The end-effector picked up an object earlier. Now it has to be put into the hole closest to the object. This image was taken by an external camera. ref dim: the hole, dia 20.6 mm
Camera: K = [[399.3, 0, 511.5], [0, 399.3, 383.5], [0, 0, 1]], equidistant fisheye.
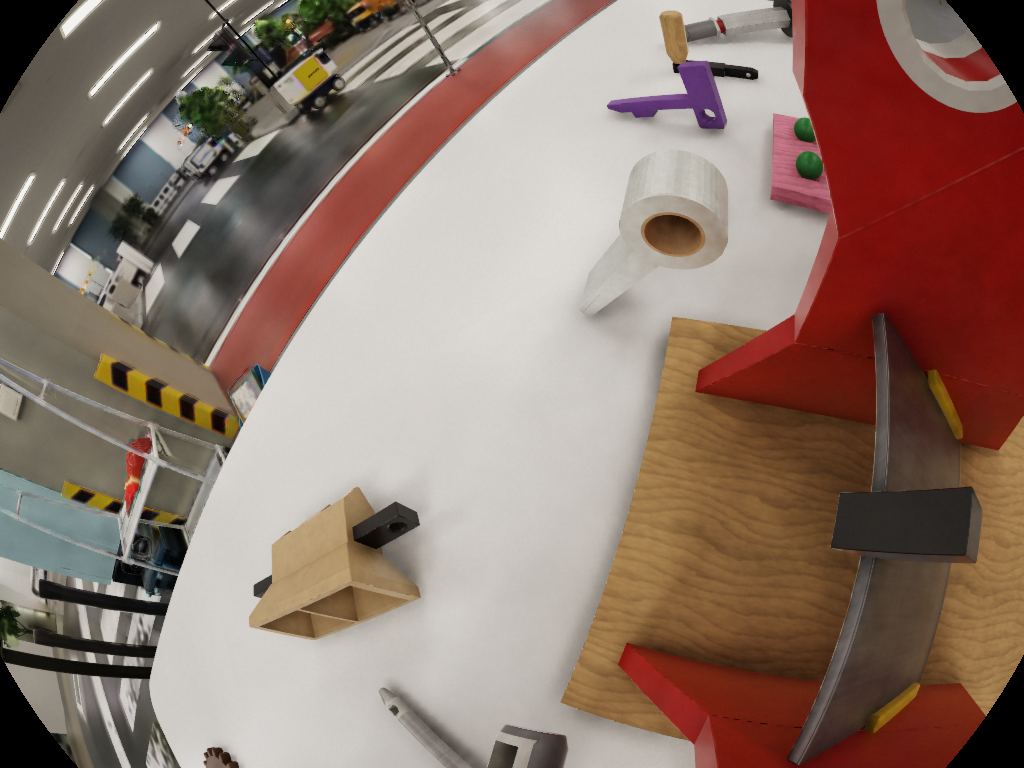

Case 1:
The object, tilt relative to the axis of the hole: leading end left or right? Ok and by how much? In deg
8.6° left
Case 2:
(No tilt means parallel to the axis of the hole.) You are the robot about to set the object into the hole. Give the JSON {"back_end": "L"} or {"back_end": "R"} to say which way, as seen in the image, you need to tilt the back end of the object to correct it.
{"back_end": "L"}
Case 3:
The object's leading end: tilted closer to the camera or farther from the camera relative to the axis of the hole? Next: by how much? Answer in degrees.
28.3° farther
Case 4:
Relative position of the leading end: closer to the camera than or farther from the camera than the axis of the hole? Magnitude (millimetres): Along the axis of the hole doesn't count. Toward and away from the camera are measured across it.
0.7 mm closer
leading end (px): (535, 730)
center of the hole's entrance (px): (672, 235)
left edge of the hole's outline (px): (644, 230)
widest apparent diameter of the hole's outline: 58 px
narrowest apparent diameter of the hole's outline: 39 px
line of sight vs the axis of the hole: 47.8°
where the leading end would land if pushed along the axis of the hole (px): (673, 234)
